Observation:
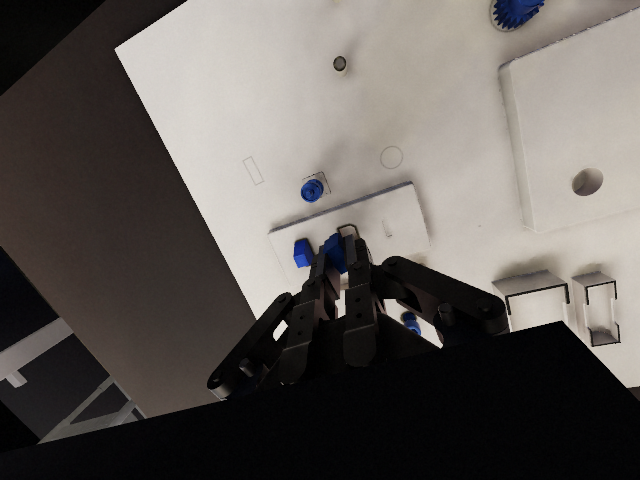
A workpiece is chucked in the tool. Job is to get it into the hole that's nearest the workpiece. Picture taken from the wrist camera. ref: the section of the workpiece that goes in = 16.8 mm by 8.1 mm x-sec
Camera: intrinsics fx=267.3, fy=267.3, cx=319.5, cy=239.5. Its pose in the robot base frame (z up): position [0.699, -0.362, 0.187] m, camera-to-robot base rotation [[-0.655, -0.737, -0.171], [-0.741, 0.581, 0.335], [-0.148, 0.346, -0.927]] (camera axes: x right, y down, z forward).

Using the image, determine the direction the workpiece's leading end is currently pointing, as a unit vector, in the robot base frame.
[0.14, -0.02, -0.99]
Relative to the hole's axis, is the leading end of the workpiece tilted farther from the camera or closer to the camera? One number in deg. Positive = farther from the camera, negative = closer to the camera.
-6
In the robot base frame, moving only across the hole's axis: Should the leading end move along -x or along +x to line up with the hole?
-x
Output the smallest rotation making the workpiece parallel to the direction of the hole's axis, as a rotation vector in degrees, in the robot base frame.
[1, 8, 0]
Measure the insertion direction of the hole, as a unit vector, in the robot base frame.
[0.00, 0.00, -1.00]
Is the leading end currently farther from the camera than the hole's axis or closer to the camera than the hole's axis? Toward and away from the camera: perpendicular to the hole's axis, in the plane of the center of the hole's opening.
Farther
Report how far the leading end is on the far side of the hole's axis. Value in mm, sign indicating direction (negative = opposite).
2
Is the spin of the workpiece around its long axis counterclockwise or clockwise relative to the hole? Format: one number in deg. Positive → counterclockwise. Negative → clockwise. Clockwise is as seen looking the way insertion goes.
16
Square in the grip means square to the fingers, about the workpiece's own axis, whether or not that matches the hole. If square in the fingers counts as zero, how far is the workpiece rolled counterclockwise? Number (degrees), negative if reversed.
12
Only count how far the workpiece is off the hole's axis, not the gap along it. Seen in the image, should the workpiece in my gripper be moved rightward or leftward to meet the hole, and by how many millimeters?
Rightward, 7 mm
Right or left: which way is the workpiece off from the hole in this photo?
It's off to the left.
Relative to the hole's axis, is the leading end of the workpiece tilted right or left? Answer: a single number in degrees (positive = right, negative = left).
-5
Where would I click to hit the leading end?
(340, 242)
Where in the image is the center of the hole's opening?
(350, 238)
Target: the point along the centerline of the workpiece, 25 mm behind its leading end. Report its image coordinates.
(339, 259)
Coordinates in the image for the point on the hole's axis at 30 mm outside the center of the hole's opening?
(348, 254)
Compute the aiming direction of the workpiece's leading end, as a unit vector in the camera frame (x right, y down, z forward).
[0.07, -0.46, 0.89]
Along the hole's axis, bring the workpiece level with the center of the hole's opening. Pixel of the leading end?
(340, 239)
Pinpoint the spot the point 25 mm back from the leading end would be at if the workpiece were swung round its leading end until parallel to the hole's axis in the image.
(337, 255)
